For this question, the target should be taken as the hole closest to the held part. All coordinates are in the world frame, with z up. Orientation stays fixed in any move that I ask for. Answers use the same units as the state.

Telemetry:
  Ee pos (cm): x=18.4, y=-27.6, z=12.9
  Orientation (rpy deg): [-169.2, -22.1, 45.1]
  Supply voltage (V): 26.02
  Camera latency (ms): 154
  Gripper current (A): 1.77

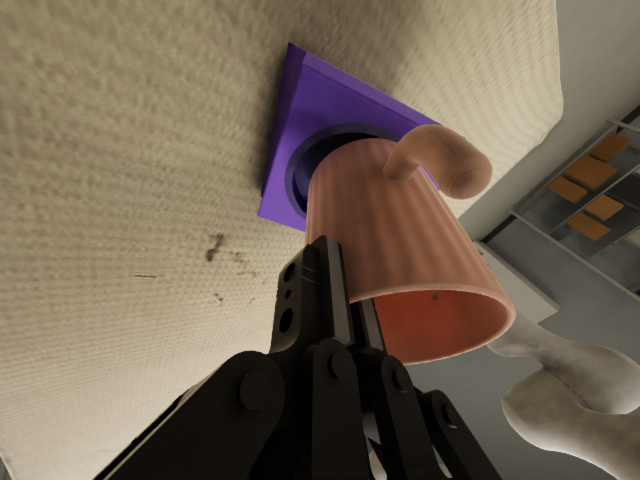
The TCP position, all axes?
x=18.4, y=-27.6, z=12.9
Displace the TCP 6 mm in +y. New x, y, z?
x=18.4, y=-27.0, z=12.9
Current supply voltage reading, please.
26.02 V
